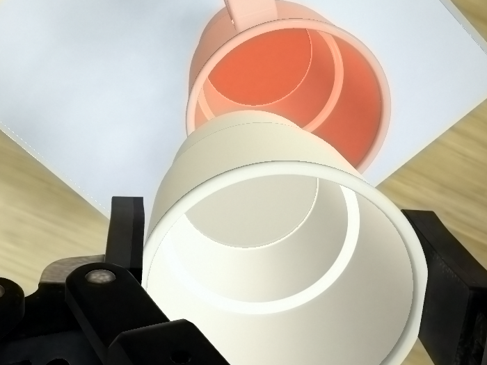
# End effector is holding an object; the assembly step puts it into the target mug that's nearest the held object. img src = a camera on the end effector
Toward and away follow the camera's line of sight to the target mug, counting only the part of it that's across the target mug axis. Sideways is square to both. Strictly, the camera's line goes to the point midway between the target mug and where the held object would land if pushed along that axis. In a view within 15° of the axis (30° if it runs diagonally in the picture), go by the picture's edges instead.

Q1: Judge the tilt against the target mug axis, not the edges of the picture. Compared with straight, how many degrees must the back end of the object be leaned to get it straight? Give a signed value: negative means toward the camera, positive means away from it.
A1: +6°

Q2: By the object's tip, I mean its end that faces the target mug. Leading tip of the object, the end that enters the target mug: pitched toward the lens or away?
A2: Away

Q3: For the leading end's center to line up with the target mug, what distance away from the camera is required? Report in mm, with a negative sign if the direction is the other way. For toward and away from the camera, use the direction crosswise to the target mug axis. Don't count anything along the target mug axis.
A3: -11

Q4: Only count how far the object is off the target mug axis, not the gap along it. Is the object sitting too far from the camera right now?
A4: Yes

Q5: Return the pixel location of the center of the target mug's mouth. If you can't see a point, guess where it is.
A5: (288, 119)

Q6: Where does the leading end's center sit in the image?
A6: (246, 182)

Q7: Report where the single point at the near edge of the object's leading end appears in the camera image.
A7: (219, 113)

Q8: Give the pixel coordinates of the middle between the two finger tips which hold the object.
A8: (263, 233)

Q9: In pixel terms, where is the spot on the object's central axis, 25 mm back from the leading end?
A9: (256, 217)

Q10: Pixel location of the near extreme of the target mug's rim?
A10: (258, 35)

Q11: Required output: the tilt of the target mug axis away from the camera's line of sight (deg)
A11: 26

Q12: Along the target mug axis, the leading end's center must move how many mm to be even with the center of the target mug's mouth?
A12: 7 mm

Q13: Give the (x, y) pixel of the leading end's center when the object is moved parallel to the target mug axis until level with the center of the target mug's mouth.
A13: (243, 171)

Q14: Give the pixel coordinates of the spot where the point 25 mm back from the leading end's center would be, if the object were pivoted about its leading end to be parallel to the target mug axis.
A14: (258, 226)
